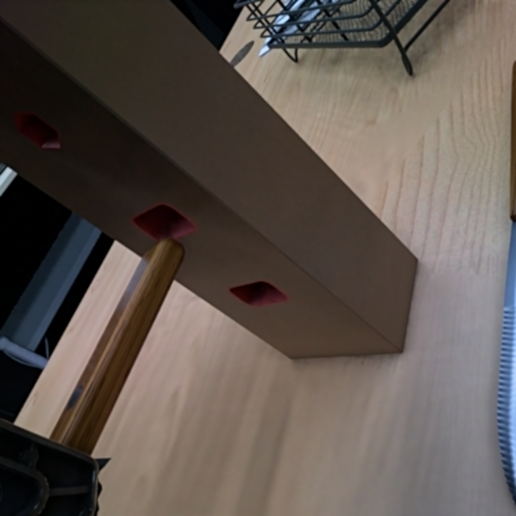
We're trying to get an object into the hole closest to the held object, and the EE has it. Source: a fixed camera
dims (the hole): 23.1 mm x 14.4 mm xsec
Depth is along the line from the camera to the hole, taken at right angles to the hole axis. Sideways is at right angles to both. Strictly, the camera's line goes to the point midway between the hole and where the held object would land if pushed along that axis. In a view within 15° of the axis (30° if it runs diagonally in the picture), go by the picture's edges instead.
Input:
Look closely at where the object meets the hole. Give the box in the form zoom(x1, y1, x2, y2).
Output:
zoom(60, 120, 360, 420)
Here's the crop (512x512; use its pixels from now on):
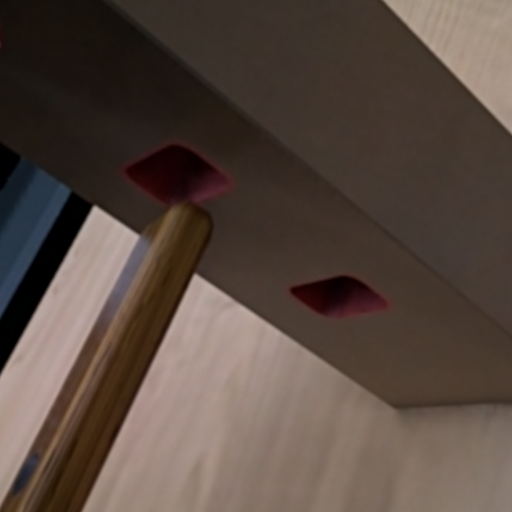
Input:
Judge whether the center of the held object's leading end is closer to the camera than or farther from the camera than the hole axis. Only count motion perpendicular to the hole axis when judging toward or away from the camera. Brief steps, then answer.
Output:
Leading end at [185, 215], hole at [176, 178]
Gap along the axis ≈ 6.1 mm
Pushed straight in, it lands at [197, 191]
Its miss has a component of 2.6 px farther from the camera
Scale that way ≈ 2.43 px/mm
Offset = 2.6 / 2.43 = 1.1 mm
Answer: farther
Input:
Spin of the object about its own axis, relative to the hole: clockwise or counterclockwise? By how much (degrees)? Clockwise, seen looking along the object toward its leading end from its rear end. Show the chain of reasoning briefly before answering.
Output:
Across its leading end, its midline runs from [170, 206] to [199, 225]
Matched to the hole, that would run from [172, 205] to [198, 225]
So it's rolled about 7° counterclockwise
Answer: counterclockwise, 7 degrees
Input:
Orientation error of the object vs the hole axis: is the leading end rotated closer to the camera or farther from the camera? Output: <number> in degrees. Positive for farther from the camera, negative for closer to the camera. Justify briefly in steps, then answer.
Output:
If it were straight, the object would be seen about 63° from end-on
It's seen about 59° from end-on
Its rear end leans 63 - 59 = 4° closer to the camera, so its leading end points farther from the camera
Answer: +4
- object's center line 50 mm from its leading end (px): [66, 453]
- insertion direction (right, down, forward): [0.30, -0.82, 0.49]
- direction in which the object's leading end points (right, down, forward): [0.28, -0.78, 0.56]
